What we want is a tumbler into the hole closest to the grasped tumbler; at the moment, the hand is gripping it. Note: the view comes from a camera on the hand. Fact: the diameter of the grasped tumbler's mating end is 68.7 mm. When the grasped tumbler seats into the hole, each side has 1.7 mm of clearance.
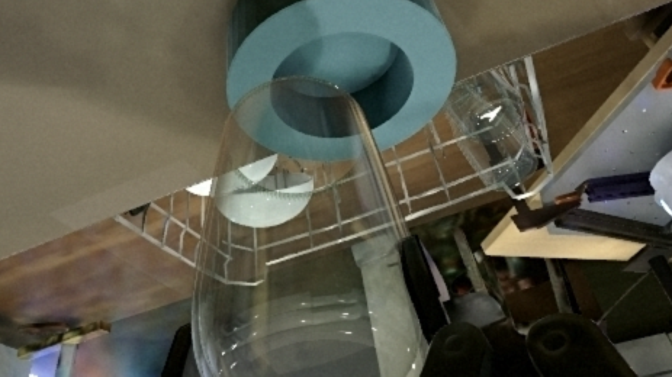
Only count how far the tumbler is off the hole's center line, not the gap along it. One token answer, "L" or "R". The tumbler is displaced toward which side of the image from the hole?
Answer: L
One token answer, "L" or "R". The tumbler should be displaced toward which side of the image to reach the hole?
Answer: R
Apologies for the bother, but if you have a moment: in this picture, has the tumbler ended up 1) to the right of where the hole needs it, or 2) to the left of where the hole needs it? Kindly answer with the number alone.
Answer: 2
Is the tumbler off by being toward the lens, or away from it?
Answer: Toward the lens, 5 mm.
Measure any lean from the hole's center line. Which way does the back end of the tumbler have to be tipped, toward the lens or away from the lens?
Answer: Away from the lens
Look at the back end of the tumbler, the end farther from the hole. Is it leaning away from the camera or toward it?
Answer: Toward it
